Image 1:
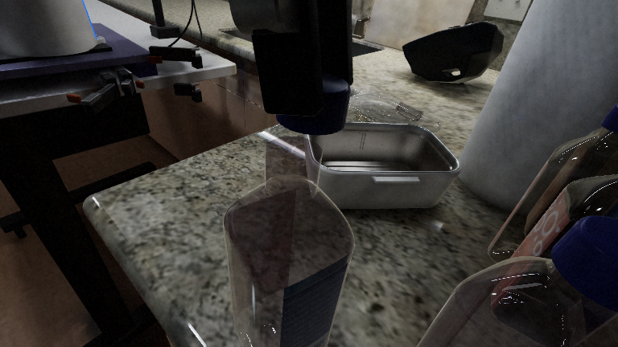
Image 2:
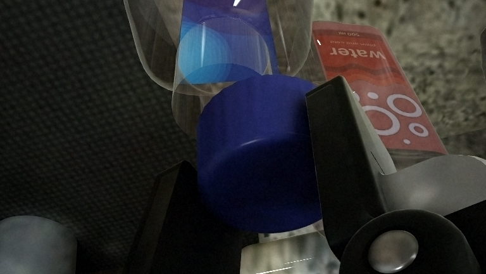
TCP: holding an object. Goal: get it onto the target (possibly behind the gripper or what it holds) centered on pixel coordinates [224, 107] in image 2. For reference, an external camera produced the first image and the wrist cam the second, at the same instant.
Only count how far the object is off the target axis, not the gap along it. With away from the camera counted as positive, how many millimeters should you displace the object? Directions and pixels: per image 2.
2.4 mm

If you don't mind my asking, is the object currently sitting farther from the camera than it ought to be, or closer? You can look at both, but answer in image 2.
closer

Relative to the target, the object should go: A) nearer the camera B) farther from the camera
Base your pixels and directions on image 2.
B

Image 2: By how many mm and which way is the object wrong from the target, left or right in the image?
9.3 mm right
